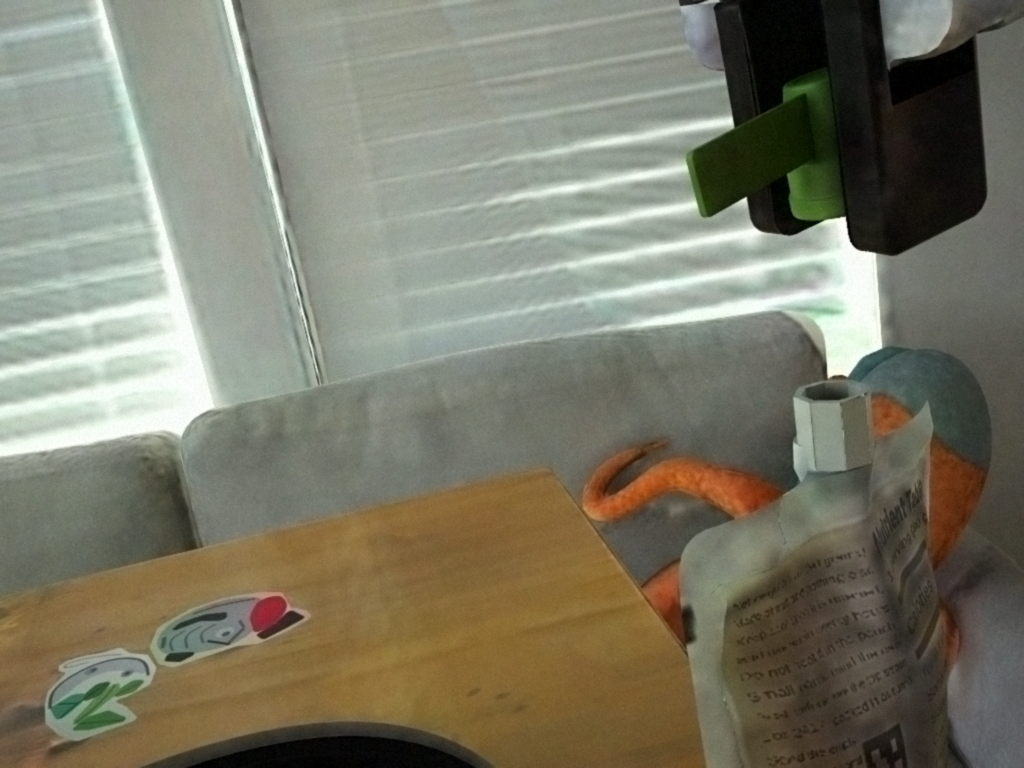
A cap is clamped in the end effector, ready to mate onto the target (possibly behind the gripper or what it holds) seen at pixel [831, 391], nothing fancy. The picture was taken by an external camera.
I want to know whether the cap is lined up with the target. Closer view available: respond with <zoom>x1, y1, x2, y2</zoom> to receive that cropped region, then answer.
<zoom>534, 0, 1024, 490</zoom>
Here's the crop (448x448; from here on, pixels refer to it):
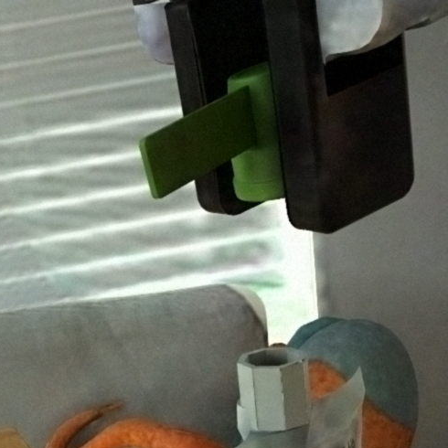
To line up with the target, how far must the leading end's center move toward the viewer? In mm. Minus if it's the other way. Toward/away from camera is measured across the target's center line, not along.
-1.9
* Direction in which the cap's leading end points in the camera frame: [0.32, 0.89, 0.32]
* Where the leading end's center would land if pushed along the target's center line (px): (303, 358)
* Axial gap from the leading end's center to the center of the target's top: 31.5 mm
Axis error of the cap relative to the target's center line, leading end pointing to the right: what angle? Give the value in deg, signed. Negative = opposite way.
7
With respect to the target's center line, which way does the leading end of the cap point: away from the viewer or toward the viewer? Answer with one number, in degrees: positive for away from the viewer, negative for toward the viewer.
6
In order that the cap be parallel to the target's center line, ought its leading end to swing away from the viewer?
No
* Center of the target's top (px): (271, 357)
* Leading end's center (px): (291, 183)
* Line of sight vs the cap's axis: 76°
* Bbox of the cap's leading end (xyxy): [236, 164, 348, 202]
